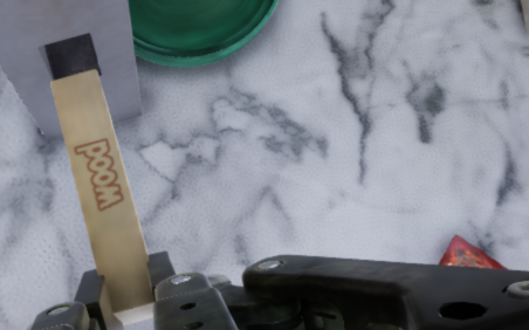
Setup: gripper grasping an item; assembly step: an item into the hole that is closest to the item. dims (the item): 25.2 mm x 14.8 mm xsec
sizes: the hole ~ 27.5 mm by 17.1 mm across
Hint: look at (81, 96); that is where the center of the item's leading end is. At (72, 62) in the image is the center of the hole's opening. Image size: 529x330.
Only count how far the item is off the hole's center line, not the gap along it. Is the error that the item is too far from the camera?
No

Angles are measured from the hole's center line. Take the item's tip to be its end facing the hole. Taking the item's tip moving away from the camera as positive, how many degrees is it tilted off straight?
6.4°

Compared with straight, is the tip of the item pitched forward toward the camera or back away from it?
The tip is pitched back away from the camera.

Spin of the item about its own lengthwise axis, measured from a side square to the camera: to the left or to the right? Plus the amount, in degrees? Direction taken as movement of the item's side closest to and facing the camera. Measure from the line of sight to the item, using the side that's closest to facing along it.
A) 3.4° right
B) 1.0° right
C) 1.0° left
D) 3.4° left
D

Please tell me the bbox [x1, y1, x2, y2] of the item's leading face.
[49, 67, 109, 121]

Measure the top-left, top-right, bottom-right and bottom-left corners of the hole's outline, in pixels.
(37, 47), (90, 32), (102, 75), (56, 88)

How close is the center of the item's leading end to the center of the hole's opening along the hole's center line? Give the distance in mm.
13.8 mm

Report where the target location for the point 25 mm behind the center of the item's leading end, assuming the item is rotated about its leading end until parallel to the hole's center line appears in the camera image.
(100, 168)

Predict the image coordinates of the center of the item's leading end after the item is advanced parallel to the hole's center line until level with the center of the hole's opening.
(70, 57)

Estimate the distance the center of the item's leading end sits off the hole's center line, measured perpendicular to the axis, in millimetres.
2.9 mm
